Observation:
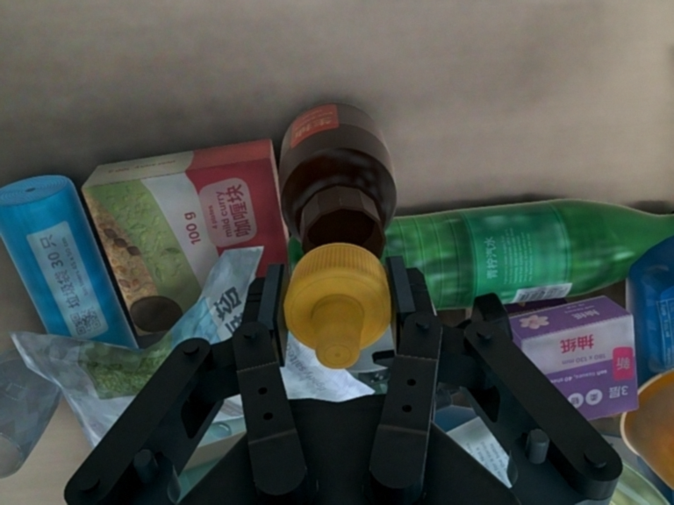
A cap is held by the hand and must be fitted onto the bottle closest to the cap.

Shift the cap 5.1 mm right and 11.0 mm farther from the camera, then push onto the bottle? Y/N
No. That move goes the wrong way. Tilt the cap's rear end 4 degrees right, pivoting on its leading end. Shift the cap 5.1 mm right and 11.0 mm closer to the camera. Then push it straight on.
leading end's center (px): [339, 281]
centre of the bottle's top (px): [344, 243]
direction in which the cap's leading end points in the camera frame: [-0.02, -0.53, 0.85]

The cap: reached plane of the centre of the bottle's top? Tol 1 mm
no
